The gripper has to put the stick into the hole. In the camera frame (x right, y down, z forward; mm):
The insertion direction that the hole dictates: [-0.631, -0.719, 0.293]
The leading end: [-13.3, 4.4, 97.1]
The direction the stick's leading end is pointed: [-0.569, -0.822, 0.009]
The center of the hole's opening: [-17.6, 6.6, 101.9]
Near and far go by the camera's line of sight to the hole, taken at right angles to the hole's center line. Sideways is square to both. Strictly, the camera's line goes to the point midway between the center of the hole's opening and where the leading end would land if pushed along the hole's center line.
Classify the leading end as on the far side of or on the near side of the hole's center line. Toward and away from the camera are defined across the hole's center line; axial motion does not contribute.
Near side

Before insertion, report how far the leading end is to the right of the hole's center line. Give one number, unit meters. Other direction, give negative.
0.004

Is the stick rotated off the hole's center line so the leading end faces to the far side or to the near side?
Near side
